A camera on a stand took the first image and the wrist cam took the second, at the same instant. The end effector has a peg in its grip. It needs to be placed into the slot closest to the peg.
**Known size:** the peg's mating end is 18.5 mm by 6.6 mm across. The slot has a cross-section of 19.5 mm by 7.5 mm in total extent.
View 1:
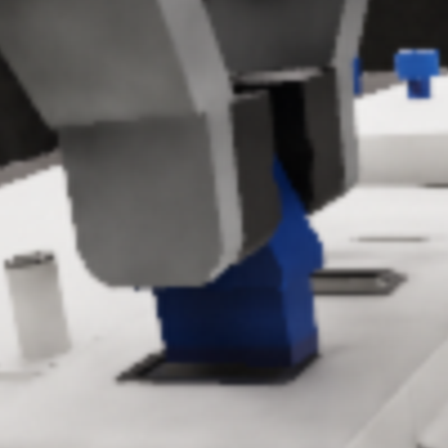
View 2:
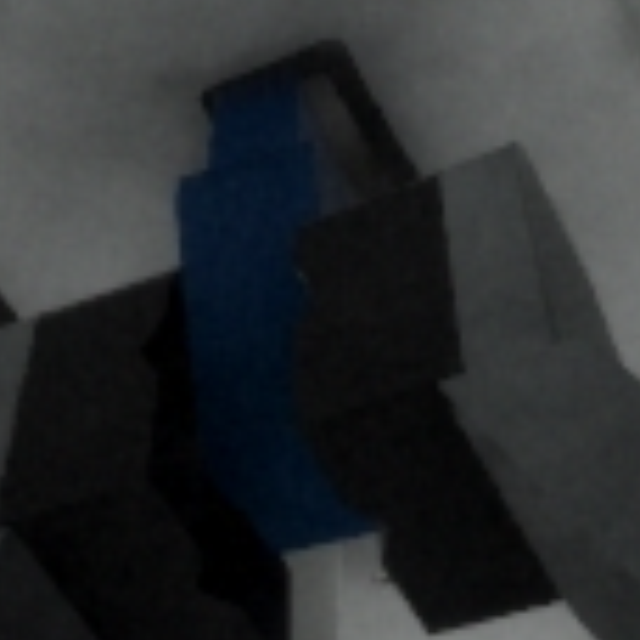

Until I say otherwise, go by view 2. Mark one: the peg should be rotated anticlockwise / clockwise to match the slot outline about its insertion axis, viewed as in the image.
anticlockwise
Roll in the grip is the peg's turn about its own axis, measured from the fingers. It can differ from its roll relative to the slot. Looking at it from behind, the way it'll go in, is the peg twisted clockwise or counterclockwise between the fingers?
clockwise
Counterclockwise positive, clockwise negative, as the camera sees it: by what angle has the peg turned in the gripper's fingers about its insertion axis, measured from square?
-5.4°
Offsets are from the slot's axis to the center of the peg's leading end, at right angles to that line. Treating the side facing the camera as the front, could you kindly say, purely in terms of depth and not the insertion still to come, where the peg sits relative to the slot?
In front of it
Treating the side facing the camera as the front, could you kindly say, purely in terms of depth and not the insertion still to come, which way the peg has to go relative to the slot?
Toward the back
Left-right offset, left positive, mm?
2.9 mm
